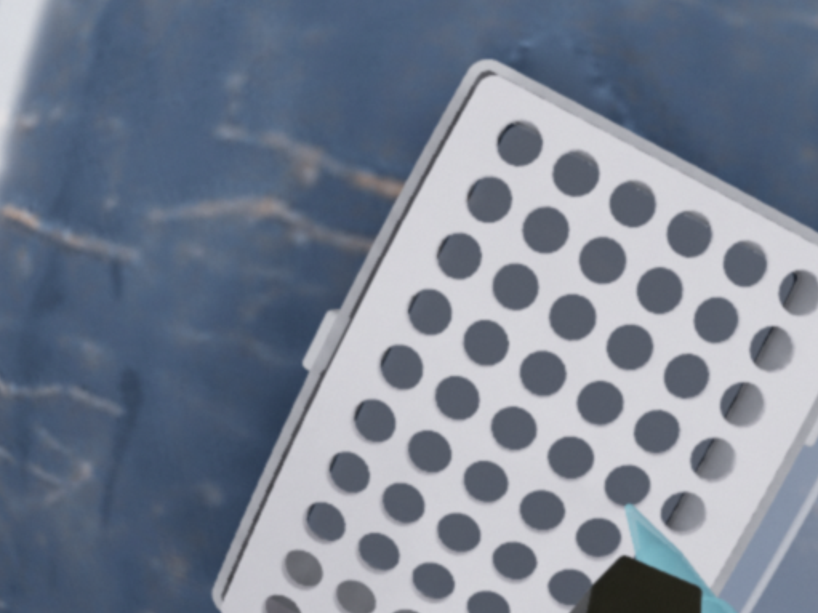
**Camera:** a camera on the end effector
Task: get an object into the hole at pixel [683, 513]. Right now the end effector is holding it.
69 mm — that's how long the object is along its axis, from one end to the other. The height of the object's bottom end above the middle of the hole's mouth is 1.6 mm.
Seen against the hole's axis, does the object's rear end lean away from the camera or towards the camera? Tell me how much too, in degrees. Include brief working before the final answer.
If it were straight, the object would be seen about 17° from end-on
It's seen about 16° from end-on
Its rear end leans 17 - 16 = 1° towards the camera, so its leading end points away from the camera
Answer: Towards, 1 deg
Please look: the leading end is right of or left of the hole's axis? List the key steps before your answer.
Leading end at (629, 508), hole at (683, 513)
Gap along the axis ≈ 1.6 mm
Pushed straight in, it lands at (628, 505)
Its miss has a component of 50.1 px left
Scale that way ≈ 6.0 px/mm
Offset = 50.1 / 6.0 = 8.4 mm
Answer: Left
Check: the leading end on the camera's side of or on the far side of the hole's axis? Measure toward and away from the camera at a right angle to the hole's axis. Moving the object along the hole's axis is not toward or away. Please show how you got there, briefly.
Leading end at (629, 508), hole at (683, 513)
Gap along the axis ≈ 1.6 mm
Pushed straight in, it lands at (628, 505)
Its miss has a component of 23.5 px towards the camera
Scale that way ≈ 5.58 px/mm
Offset = 23.5 / 5.58 = 4.2 mm
Answer: Camera's side
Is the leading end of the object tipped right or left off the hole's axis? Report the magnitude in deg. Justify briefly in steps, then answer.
Leading end at (629, 508)
30 mm back along its center line: (661, 563)
If it were straight, that would be at (642, 574)
The difference has a component of 21.5 px right
At about 7.74 px/mm, that's 21.5 / 7.74 = 2.8 mm
Its rear end leans asin(2.8 / 30) = 5° that way, so its leading end points left
Answer: Left, 5 deg
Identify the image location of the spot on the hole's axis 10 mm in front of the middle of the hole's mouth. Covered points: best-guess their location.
(691, 532)
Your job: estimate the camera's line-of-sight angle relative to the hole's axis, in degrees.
19 deg
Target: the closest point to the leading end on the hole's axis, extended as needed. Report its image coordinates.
(684, 516)
